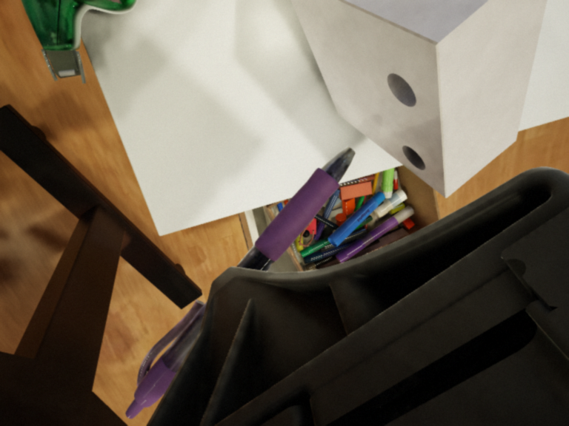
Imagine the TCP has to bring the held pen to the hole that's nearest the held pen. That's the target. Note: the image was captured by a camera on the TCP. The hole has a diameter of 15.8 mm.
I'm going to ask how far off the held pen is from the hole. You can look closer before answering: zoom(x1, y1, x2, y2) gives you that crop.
zoom(260, 30, 460, 230)
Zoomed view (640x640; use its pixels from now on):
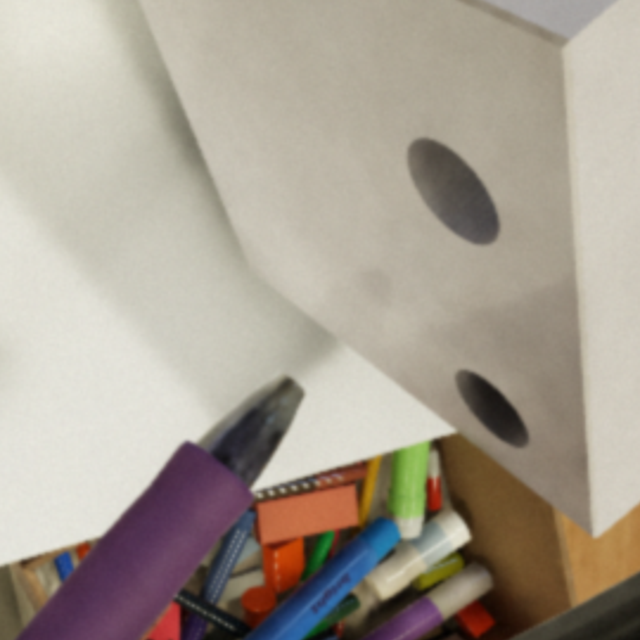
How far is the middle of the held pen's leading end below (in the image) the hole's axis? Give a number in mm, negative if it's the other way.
+5.2
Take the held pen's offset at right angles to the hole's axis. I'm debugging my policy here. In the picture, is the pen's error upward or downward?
Downward
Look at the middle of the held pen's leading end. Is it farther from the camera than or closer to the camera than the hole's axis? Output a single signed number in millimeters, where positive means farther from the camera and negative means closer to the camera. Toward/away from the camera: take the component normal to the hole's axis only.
+2.7
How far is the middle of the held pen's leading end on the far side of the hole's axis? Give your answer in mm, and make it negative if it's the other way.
+2.7
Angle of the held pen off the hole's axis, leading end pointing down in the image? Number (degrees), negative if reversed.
-10.1
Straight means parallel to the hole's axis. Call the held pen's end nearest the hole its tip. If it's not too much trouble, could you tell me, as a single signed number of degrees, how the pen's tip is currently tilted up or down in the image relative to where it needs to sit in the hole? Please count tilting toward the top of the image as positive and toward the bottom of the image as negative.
+10.1°
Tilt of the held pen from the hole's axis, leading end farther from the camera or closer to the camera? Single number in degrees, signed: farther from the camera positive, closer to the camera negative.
-0.4
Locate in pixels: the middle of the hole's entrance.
[452, 193]
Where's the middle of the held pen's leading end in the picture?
[292, 383]
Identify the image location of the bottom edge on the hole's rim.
[493, 243]
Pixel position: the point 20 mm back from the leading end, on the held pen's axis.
[189, 506]
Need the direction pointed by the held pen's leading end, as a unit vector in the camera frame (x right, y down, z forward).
[0.64, -0.77, -0.04]
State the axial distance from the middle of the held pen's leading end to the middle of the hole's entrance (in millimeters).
29.0
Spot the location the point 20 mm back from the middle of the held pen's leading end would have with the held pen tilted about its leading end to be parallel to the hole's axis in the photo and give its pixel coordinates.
[169, 486]
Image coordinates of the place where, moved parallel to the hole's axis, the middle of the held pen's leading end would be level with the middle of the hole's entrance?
[471, 232]
